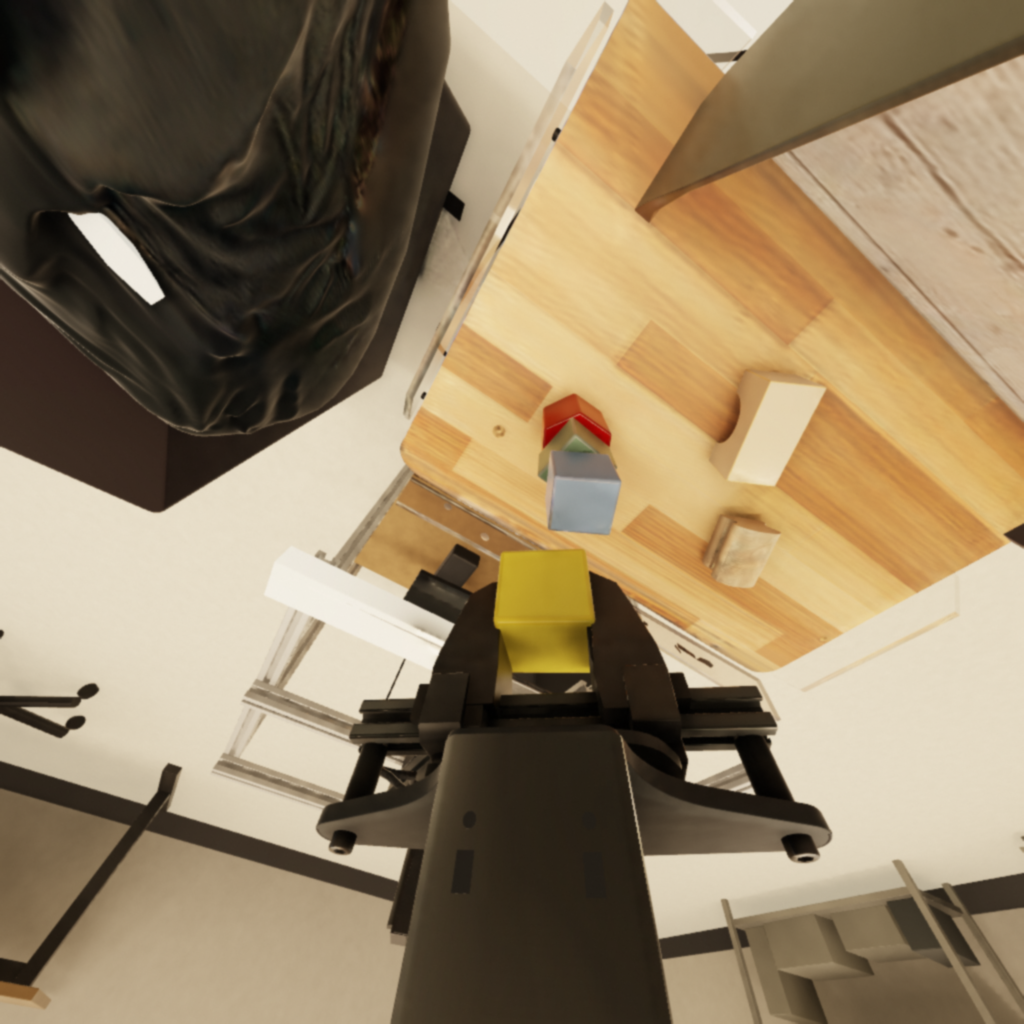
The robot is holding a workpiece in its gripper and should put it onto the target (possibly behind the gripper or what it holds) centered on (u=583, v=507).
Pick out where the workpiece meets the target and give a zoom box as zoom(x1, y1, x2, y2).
zoom(410, 430, 670, 690)
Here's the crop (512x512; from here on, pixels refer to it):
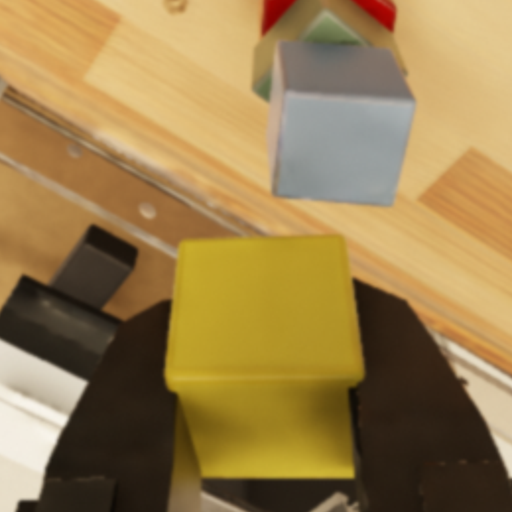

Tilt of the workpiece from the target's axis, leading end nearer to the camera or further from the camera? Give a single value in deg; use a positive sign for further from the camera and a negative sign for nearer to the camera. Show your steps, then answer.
If it were straight, the workpiece would be seen about 42° from end-on
It's seen about 49° from end-on
Its tail end leans 49 - 42 = 7° further from the camera, so its leading end points nearer to the camera
Answer: -7

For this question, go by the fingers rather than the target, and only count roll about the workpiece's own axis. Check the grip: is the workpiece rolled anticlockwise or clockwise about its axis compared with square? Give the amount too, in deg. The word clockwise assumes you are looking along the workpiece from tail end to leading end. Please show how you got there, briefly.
Across its leading end, its midline runs from (189, 291) to (346, 287)
Square in the fingers, that would run from (189, 293) to (346, 284)
So it's rolled about 2° clockwise
Answer: 2 degrees clockwise

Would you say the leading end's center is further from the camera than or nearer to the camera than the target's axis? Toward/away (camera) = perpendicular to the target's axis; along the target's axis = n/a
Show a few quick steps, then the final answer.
Leading end at (266, 289), target at (341, 152)
Gap along the axis ≈ 42.1 mm
Pushed straight on, it lands at (268, 166)
Its miss has a component of 9.7 px further from the camera
Scale that way ≈ 3.68 px/mm
Offset = 9.7 / 3.68 = 2.6 mm
Answer: further

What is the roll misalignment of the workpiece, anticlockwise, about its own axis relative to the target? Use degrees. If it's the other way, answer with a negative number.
9

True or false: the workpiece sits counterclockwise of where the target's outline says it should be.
True.

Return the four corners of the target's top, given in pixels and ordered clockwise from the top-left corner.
(283, 90), (419, 101), (394, 210), (270, 199)

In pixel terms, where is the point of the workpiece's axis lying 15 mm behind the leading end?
(266, 356)

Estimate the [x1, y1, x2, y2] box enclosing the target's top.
[270, 90, 419, 210]

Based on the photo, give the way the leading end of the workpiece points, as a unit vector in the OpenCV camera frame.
[0.07, -0.63, 0.77]

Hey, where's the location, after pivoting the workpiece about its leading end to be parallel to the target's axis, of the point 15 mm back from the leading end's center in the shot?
(265, 349)

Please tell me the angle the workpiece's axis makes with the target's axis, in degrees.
7
